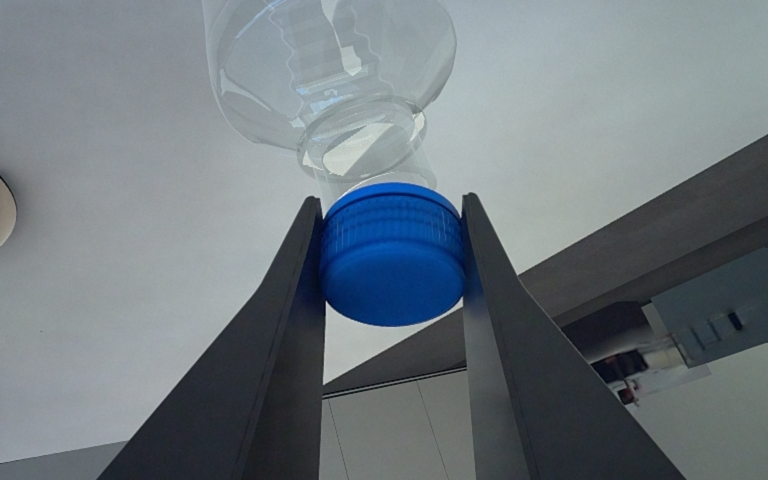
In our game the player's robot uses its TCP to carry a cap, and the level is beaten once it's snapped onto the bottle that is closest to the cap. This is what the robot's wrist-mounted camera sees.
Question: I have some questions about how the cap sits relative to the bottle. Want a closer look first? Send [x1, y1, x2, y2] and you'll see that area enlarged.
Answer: [290, 150, 510, 370]
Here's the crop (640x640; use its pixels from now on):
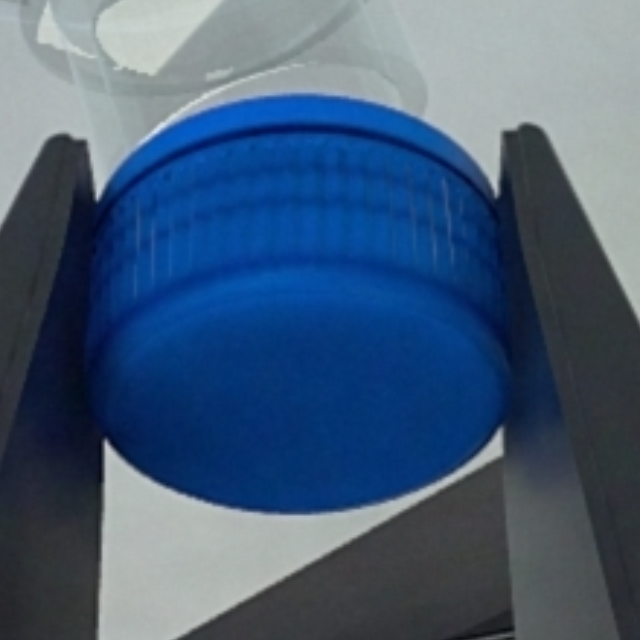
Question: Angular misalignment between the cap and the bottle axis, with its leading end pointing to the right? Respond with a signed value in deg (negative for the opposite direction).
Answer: +13
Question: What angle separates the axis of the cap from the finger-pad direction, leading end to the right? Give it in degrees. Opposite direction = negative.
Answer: -2
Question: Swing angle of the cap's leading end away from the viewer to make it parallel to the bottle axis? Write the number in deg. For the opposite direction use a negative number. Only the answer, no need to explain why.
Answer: -18
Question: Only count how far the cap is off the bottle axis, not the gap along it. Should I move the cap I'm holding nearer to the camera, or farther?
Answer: I should move it nearer.
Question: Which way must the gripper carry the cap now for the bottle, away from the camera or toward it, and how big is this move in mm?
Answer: Toward the camera, 1.8 mm.
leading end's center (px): (296,238)
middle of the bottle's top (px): (269,148)
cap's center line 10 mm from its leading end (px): (299,341)
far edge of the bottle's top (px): (292,215)
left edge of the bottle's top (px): (110,203)
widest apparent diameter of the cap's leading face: 409 px
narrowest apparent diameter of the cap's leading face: 265 px
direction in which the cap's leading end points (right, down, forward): [-0.02, -0.77, 0.64]
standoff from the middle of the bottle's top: 7.3 mm
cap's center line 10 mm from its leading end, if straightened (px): (335,352)
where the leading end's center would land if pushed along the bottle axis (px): (269,160)
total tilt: 22 degrees
